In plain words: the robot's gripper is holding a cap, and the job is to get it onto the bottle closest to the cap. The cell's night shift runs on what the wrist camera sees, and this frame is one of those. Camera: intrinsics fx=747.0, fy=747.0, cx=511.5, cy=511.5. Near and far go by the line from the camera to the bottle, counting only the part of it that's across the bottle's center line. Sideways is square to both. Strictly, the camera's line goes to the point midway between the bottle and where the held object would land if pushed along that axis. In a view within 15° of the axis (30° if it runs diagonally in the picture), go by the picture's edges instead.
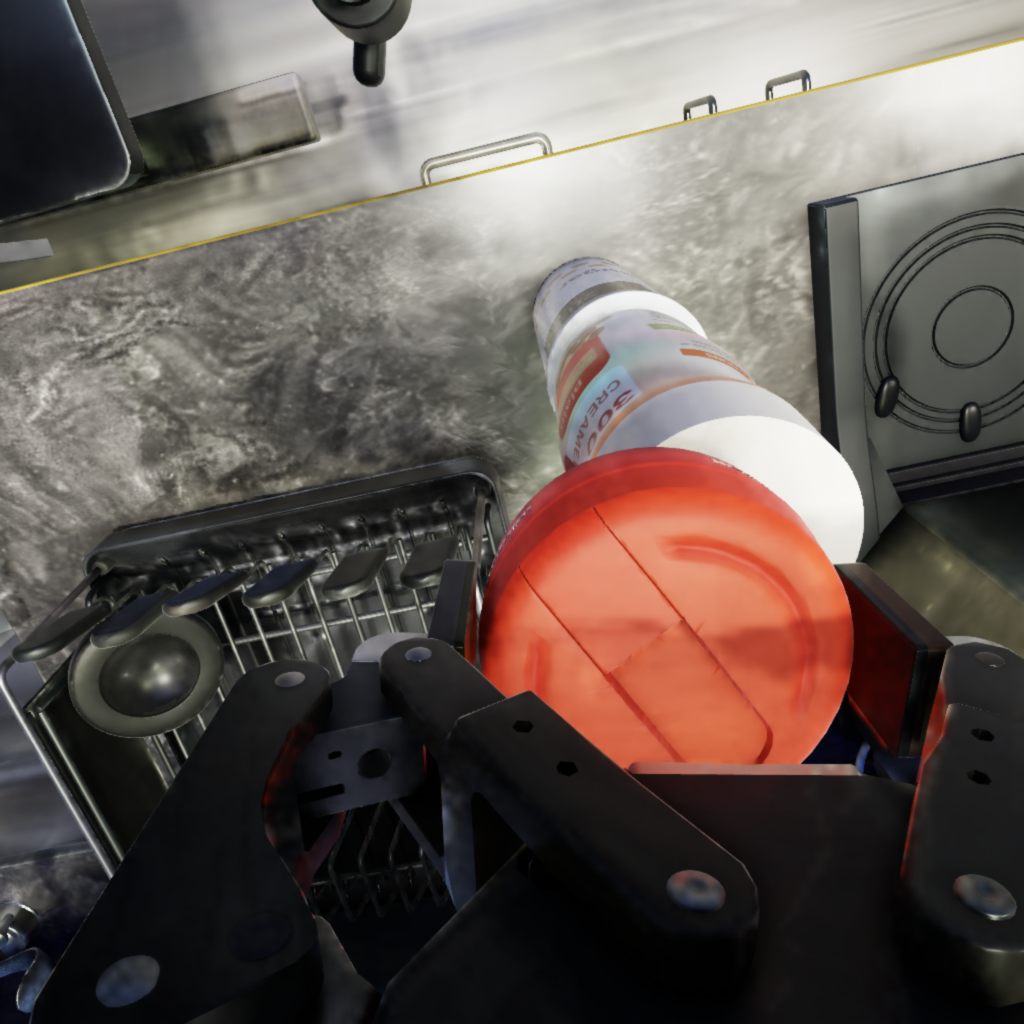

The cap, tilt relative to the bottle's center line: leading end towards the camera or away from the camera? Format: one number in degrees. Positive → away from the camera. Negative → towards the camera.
5.4
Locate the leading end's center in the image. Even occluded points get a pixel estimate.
[643, 607]
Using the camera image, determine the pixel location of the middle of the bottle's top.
[729, 547]
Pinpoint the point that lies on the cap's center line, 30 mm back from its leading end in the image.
[669, 674]
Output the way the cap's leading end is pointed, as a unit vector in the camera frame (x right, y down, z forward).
[0.00, -0.31, 0.95]
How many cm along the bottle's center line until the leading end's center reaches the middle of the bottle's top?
1.8 cm
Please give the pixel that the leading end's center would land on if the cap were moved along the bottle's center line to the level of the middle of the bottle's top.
[631, 570]
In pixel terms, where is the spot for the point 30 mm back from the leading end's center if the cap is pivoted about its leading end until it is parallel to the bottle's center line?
[671, 687]
